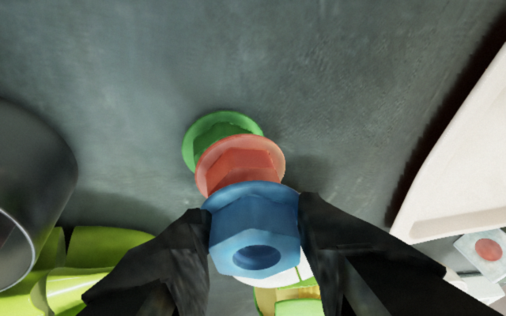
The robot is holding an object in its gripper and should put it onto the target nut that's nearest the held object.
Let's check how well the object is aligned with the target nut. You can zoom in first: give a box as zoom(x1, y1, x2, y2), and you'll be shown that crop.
zoom(170, 110, 360, 300)
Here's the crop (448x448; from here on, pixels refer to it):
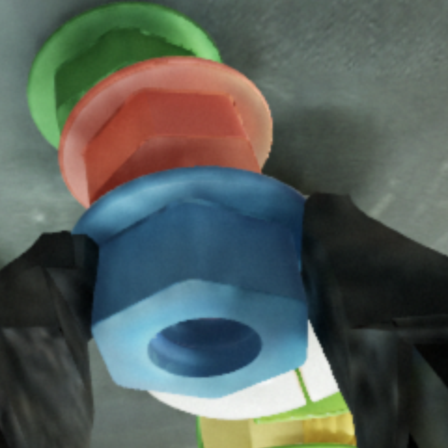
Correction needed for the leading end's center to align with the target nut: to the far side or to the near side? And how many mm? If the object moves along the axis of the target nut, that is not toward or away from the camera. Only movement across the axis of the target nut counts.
near side, 1.6 mm
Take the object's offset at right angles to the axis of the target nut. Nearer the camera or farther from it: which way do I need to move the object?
Nearer the camera.
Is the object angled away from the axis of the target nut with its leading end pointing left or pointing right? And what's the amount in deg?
right, 9.7°
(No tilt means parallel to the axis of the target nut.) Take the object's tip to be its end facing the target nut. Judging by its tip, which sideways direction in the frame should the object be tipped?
Left
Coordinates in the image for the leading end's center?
[198, 255]
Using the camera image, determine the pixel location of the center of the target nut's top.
[183, 203]
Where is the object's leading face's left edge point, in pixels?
[72, 274]
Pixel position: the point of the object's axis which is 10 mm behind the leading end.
[202, 324]
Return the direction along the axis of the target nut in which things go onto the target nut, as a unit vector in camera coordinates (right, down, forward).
[-0.22, -0.58, 0.78]
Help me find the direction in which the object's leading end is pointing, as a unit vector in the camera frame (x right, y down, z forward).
[-0.05, -0.62, 0.78]
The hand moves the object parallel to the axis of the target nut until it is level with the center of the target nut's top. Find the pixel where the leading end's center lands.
[185, 210]
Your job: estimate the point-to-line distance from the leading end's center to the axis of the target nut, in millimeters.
1.6 mm
